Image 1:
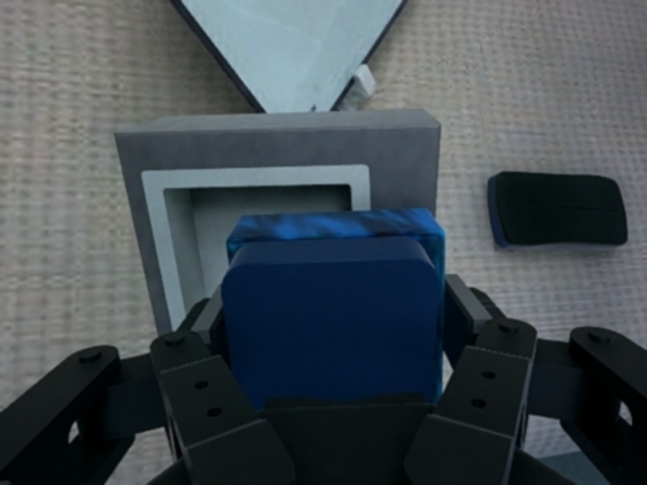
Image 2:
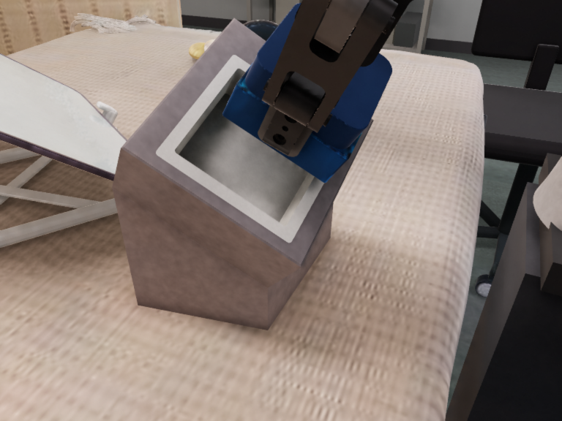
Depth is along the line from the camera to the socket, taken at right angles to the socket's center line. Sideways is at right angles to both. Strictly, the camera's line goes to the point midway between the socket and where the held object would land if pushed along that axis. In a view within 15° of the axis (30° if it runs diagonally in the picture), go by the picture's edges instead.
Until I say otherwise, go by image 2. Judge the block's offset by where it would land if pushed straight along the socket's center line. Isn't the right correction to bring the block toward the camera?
Yes

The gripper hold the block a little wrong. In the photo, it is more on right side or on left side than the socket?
Right side

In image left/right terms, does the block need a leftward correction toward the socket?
Yes

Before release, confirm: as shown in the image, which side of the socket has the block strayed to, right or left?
Right

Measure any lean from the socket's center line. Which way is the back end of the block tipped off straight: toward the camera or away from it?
The back end is tipped away from the camera.

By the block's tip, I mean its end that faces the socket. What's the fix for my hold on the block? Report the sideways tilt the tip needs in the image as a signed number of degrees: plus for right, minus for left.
-3°
